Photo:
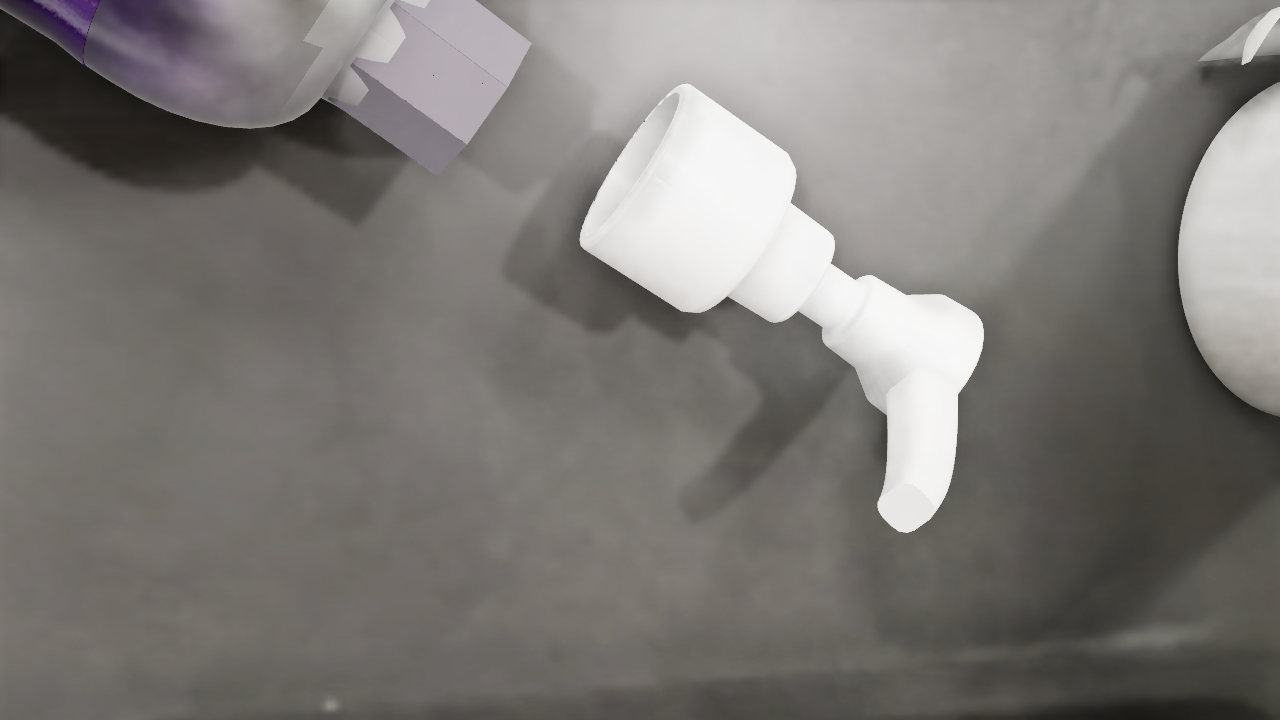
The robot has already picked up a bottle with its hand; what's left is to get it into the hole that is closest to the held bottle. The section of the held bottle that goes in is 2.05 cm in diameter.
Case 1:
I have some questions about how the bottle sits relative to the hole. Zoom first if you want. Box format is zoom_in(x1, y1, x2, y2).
zoom_in(200, 0, 770, 570)
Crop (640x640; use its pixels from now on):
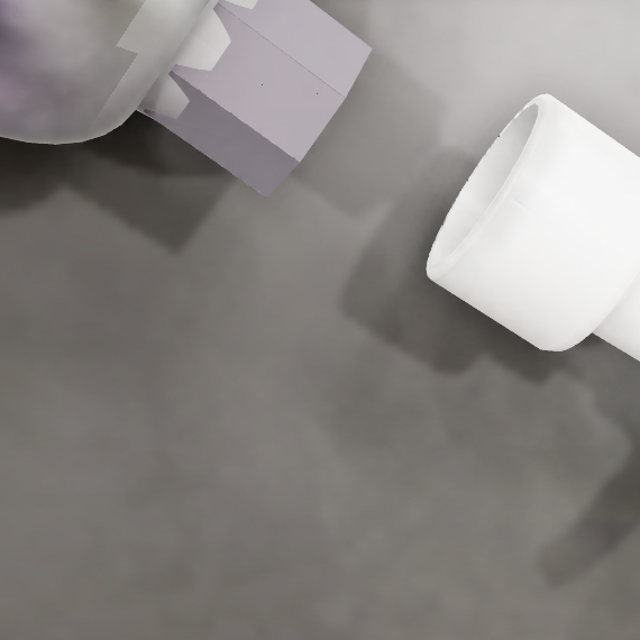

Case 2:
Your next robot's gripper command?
Tilt the bottle's rear end 3° toward the bottom of the picture and 4° to the far side, pivoting on its leading end. Move the bottle 4.5 mm toward the top of the picture and 6.9 mm to the far side. Then slide it straight in.

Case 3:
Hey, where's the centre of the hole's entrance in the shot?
(484, 184)

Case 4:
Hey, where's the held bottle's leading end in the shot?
(317, 119)

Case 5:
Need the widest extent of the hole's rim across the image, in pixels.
189

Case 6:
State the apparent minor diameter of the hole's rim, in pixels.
30

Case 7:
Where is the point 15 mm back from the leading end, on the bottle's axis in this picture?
(205, 39)

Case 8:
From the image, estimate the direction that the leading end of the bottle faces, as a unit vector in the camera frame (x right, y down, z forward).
[0.78, 0.53, 0.33]

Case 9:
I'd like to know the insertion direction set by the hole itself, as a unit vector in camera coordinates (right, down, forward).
[0.82, 0.51, 0.25]

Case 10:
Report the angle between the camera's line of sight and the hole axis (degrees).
81

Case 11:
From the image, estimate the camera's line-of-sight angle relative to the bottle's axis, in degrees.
84

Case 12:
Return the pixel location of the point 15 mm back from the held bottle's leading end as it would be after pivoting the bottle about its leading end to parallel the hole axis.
(202, 44)

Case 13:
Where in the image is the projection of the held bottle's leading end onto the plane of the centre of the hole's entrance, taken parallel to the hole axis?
(471, 221)
